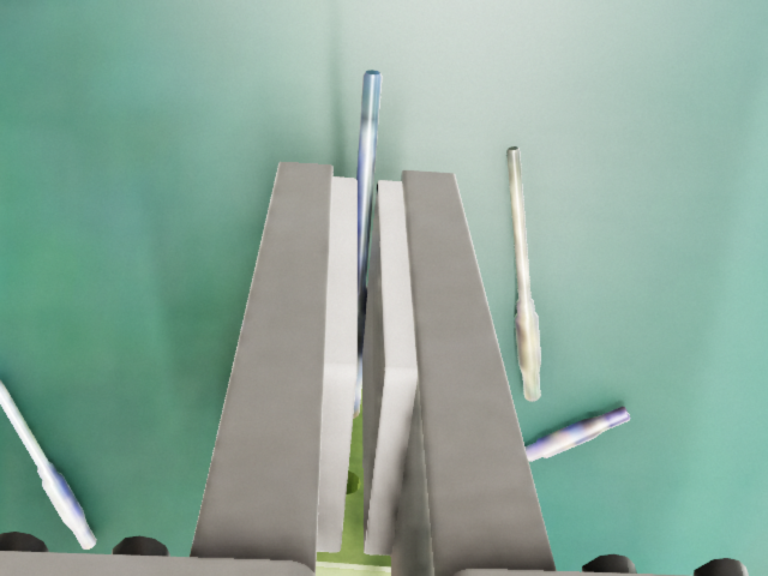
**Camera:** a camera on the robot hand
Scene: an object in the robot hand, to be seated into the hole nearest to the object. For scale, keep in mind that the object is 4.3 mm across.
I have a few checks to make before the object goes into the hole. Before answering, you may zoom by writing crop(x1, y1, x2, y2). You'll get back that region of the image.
crop(110, 170, 500, 560)
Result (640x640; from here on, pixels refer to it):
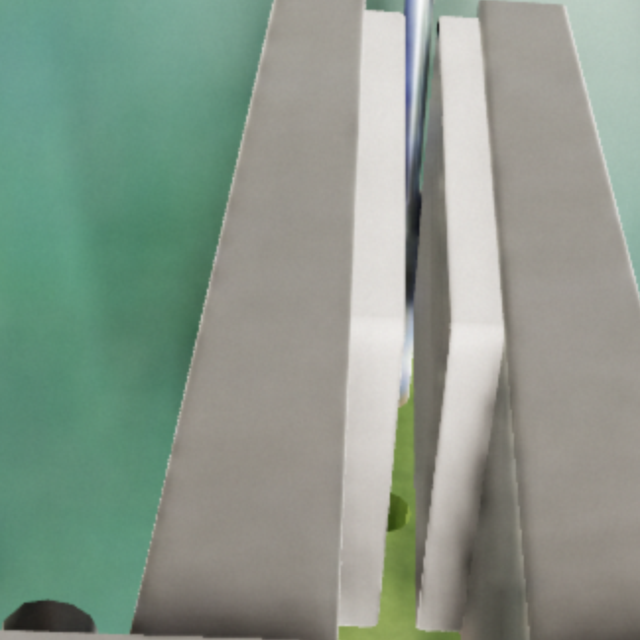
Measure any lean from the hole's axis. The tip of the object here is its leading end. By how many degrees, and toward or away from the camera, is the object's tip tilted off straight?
3 degrees, away from the camera.
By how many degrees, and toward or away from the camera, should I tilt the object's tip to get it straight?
3 degrees, toward the camera.
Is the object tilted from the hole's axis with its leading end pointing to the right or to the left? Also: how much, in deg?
right, 4 degrees
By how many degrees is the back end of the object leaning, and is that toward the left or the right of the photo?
4°, toward the left.
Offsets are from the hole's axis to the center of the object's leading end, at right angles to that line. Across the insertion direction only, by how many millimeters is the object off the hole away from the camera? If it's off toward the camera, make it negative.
+2 mm
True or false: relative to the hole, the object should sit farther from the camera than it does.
False
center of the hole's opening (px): (381, 511)
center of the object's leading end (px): (390, 399)
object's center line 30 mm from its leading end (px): (412, 102)
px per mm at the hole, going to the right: 10.9
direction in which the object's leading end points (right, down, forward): [-0.08, 0.85, 0.52]
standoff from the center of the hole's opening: 11 mm
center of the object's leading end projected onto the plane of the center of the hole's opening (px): (375, 496)
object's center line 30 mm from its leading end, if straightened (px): (438, 98)
